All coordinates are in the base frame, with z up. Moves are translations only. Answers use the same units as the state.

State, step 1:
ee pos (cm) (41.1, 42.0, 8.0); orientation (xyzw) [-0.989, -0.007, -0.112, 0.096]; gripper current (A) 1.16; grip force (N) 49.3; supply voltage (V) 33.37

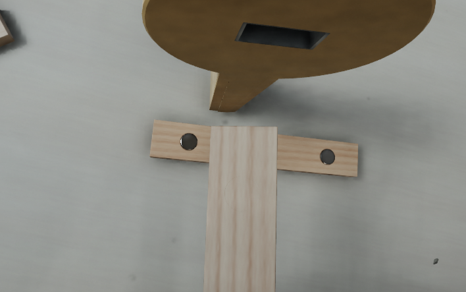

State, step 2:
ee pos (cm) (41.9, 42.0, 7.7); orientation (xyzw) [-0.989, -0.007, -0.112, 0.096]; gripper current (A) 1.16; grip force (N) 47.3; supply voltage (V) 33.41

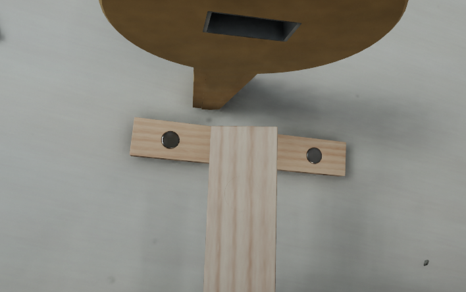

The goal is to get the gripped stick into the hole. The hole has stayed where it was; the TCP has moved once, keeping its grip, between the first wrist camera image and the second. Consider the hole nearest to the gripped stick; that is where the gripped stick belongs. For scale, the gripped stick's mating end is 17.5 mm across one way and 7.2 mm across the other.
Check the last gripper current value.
1.16 A
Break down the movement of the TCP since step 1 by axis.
(0.8, 0.0, -0.3)
